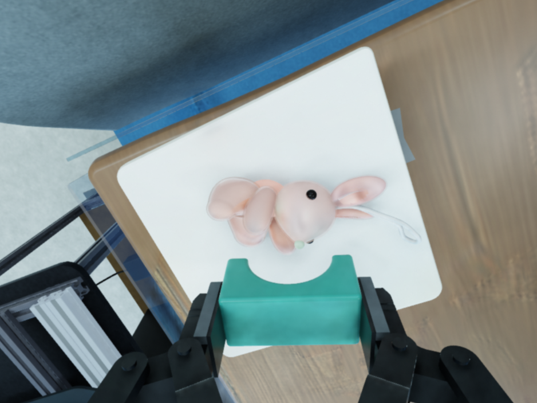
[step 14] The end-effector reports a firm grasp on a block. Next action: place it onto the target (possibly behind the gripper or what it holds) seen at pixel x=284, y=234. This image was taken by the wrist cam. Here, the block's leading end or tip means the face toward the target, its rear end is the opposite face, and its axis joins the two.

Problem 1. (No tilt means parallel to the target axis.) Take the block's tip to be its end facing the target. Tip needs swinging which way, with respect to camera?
Away from the camera.
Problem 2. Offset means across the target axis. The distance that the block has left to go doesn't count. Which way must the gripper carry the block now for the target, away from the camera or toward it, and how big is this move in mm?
Toward the camera, 8.5 mm.
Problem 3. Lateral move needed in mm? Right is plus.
-3.7 mm
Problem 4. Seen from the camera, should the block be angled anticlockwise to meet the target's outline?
Yes
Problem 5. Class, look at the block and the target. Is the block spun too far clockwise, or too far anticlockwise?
clockwise
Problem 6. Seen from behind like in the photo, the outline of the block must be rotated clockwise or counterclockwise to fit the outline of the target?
counterclockwise
